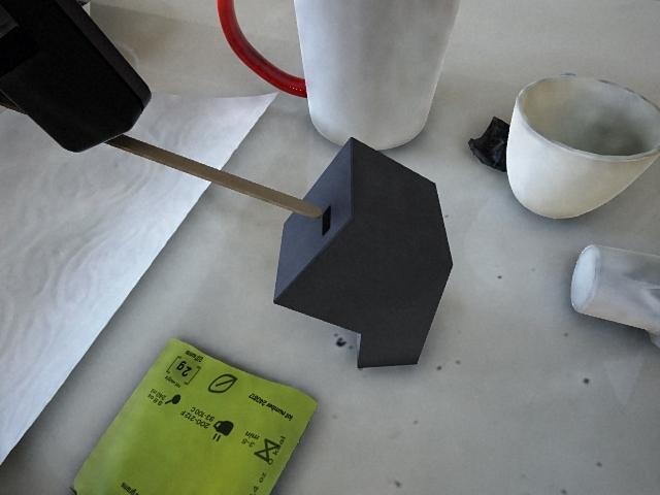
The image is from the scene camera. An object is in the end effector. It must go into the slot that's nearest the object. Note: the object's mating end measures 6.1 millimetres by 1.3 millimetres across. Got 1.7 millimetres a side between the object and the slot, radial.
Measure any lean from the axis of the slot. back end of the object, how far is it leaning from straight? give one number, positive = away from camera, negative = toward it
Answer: +9°

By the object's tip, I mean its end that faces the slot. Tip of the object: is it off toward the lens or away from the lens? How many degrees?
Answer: Toward the lens, 9°

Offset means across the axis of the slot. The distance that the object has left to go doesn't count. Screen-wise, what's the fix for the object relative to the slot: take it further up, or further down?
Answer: Take it further down on the screen.

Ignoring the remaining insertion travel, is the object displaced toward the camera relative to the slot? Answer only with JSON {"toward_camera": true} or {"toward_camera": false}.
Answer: {"toward_camera": false}

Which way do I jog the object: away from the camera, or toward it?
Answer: toward

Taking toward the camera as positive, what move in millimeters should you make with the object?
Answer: 3.0 mm

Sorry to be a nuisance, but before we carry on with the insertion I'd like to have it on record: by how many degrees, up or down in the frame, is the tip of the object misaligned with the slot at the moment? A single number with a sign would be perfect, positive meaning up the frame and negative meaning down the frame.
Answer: +4°
